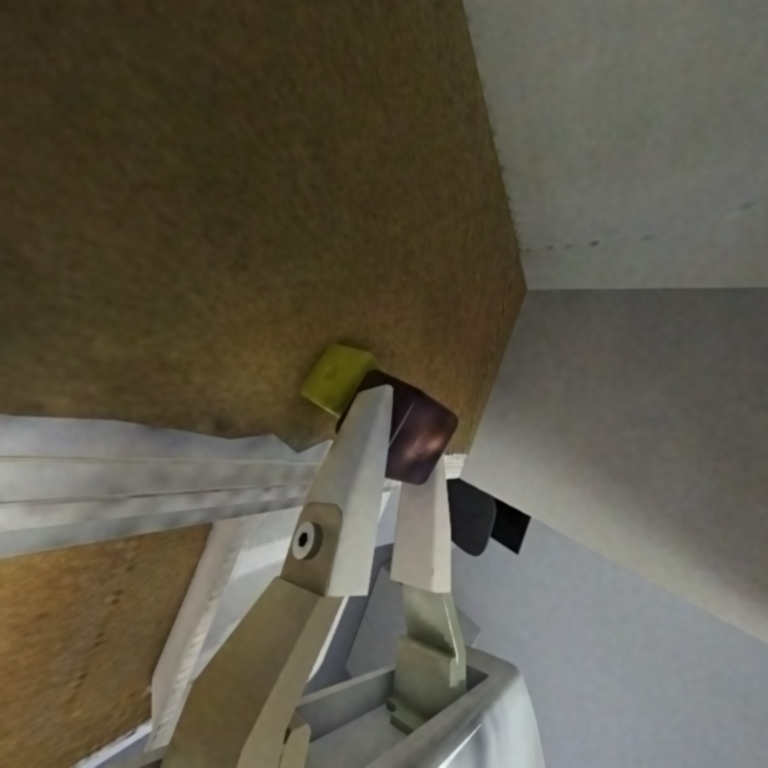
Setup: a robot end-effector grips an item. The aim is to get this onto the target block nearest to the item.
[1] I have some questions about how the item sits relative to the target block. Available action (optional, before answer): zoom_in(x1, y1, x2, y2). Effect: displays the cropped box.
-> zoom_in(300, 300, 490, 490)
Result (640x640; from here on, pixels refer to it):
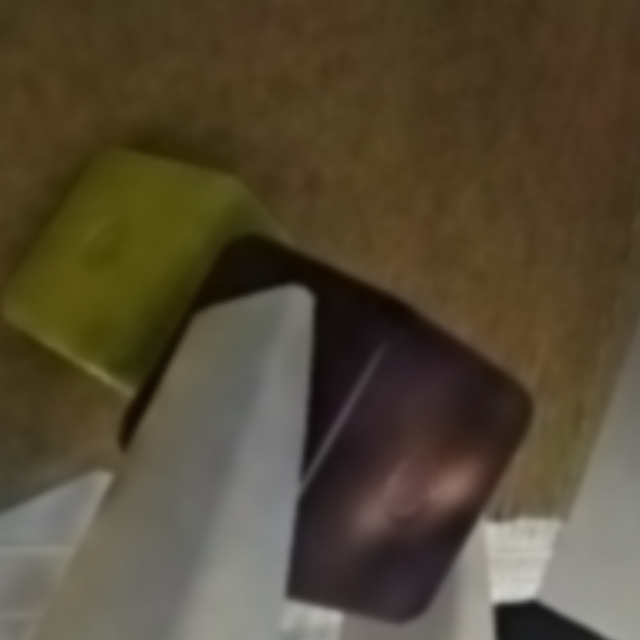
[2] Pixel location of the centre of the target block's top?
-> (240, 323)
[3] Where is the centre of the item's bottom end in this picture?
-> (252, 370)
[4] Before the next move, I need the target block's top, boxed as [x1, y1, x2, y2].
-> [115, 176, 337, 453]
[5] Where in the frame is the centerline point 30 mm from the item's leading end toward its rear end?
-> (382, 465)
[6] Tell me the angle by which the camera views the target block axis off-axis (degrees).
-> 47°
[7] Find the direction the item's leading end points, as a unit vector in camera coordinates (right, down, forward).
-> [-0.56, -0.30, 0.77]
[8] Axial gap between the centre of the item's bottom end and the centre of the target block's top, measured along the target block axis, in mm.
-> 7.3 mm
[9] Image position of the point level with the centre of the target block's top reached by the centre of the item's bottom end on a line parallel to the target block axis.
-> (219, 356)
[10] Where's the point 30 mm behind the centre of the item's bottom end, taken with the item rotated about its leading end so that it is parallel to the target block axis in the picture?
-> (416, 443)
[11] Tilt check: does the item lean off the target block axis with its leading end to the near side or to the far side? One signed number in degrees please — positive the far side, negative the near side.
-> +9
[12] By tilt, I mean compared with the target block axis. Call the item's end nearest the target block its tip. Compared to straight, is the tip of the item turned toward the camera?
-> No
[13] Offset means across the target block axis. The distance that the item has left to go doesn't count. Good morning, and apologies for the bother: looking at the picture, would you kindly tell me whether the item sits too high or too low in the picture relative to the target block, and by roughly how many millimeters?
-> Too low, by 6.0 mm
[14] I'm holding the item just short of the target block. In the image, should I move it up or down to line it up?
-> up
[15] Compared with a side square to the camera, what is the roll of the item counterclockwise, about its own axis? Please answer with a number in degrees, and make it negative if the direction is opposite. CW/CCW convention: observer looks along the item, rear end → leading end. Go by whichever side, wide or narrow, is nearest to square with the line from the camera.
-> +7
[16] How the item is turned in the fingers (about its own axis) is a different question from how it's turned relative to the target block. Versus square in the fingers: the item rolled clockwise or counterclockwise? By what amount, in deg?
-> Counterclockwise, 8°
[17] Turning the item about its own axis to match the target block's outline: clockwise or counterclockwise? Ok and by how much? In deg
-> Clockwise, 8°
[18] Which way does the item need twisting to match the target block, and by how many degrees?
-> Clockwise, 8°
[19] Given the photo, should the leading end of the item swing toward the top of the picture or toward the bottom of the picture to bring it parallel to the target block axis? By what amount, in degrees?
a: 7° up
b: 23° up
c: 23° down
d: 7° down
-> d
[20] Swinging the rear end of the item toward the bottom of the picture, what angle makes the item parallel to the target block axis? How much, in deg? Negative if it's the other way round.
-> -7
